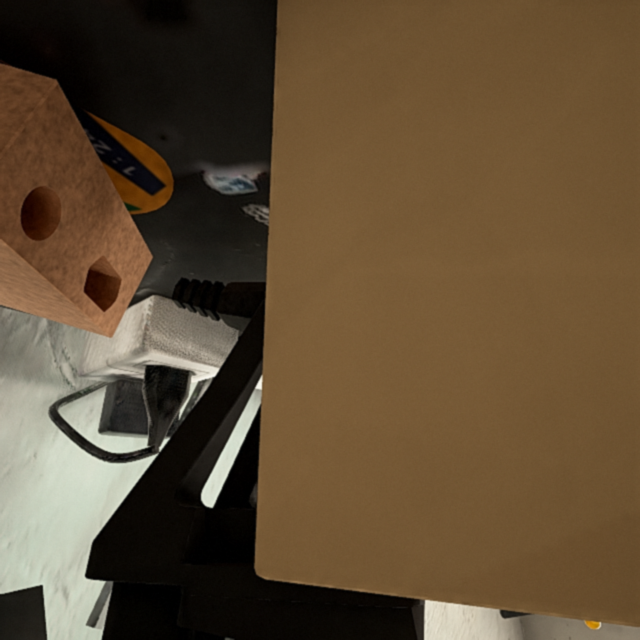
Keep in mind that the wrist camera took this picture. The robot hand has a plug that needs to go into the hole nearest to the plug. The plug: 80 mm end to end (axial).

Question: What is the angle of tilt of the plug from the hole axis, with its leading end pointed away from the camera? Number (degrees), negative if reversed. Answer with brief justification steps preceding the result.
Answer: Leading end at (180, 292)
20 mm back along its center line: (231, 304)
If it were straight, that would be at (233, 308)
The difference has a component of 2.2 px towards the camera
At about 0.63 px/mm, that's 2.2 / 0.63 = 3.5 mm
Its rear end leans asin(3.5 / 20) = 10° that way, so its leading end points away from the camera
Answer: 10

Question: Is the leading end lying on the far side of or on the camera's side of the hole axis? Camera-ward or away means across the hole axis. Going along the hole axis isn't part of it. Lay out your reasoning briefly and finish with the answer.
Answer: Leading end at (180, 292), hole at (103, 284)
Gap along the axis ≈ 29.6 mm
Pushed straight in, it lands at (102, 269)
Its miss has a component of 6.0 px towards the camera
Scale that way ≈ 1.47 px/mm
Offset = 6.0 / 1.47 = 4.1 mm
Answer: camera's side

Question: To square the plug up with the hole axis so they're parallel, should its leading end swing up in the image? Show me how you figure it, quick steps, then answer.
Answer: Leading end at (180, 292)
20 mm back along its center line: (231, 304)
If it were straight, that would be at (233, 308)
The difference has a component of 2.8 px up in the image
At about 2.8 px/mm, that's 2.8 / 2.8 = 1.0 mm
Its rear end leans asin(1.0 / 20) = 3° that way, so its leading end points down in the image
Answer: yes

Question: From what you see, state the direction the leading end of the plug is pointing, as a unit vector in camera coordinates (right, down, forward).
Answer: [-0.96, -0.22, 0.18]
